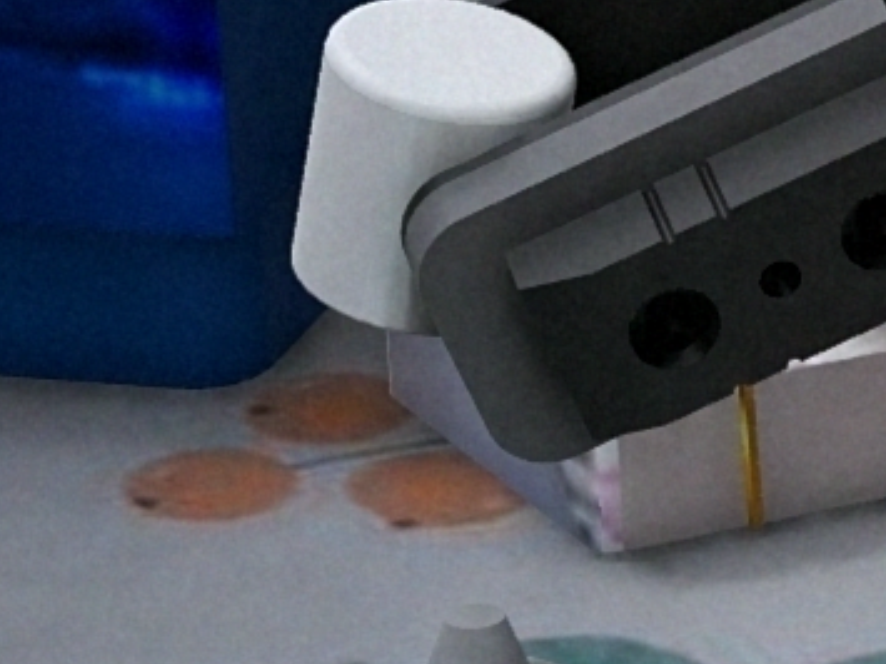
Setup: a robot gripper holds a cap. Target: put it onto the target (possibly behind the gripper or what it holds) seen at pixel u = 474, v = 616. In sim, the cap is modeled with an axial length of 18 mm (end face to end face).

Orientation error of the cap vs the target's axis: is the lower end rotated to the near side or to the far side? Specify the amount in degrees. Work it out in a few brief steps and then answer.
If it were straight, the cap would be seen about 69° from end-on
It's seen about 62° from end-on
Its upper end leans 69 - 62 = 7° to the near side, so its lower end points to the far side
Answer: 7° to the far side
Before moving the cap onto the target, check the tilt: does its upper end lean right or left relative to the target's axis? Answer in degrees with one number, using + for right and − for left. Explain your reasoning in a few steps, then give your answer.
Lower end at [414, 276]
10 mm back along its center line: [435, 153]
If it were straight, that would be at [406, 144]
The difference has a component of 28.8 px right
At about 14.13 px/mm, that's 28.8 / 14.13 = 2.0 mm
Its upper end leans asin(2.0 / 10) = 12° that way, so its lower end points left
Answer: 12
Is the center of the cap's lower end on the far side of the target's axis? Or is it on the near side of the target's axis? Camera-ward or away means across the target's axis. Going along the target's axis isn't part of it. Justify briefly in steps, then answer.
Lower end at [414, 276], target at [474, 616]
Gap along the axis ≈ 26.0 mm
Pushed straight on, it lands at [436, 609]
Its miss has a component of 9.3 px to the far side
Scale that way ≈ 5.53 px/mm
Offset = 9.3 / 5.53 = 1.7 mm
Answer: Far side
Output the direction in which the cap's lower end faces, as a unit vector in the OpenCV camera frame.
[-0.17, 0.88, 0.45]
